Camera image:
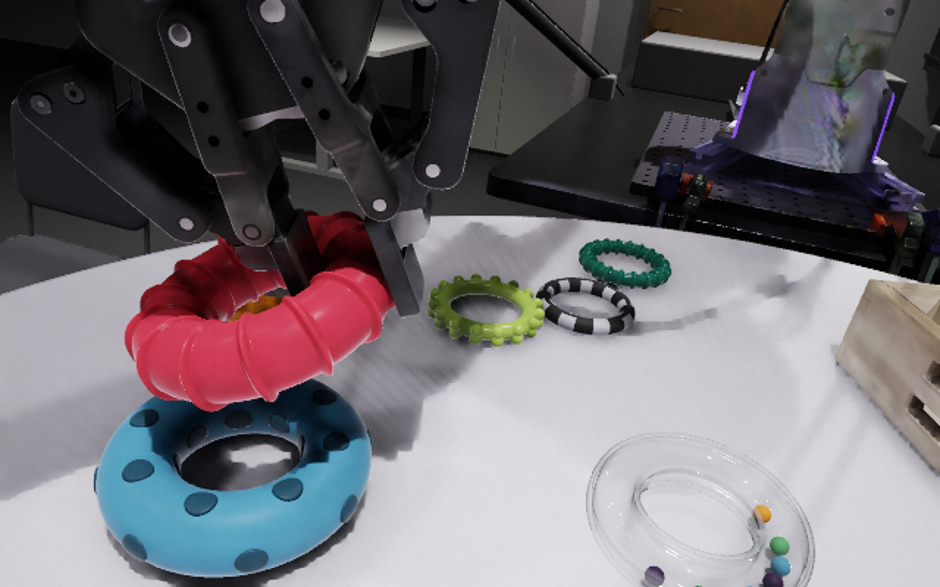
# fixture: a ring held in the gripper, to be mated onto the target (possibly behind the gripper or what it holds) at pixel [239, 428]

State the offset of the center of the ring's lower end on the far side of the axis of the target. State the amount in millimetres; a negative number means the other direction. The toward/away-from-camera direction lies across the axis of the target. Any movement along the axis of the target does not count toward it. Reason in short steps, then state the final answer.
Bottom at [284, 330], target at [239, 428]
Gap along the axis ≈ 35.3 mm
Pushed straight on, it lands at [286, 407]
Its miss has a component of 16.0 px further from the camera
Scale that way ≈ 1.69 px/mm
Offset = 16.0 / 1.69 = 9.5 mm
So: 9.5

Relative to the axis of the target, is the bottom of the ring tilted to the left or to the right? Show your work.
Bottom at [284, 330]
20 mm back along its center line: [262, 285]
If it were straight, that would be at [283, 282]
The difference has a component of 20.8 px to the left
At about 3.0 px/mm, that's 20.8 / 3.0 = 6.9 mm
Its upper end leans asin(6.9 / 20) = 20° that way, so its bottom points to the right
So: right
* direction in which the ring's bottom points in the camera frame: [0.24, 0.82, 0.53]
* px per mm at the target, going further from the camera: 1.8
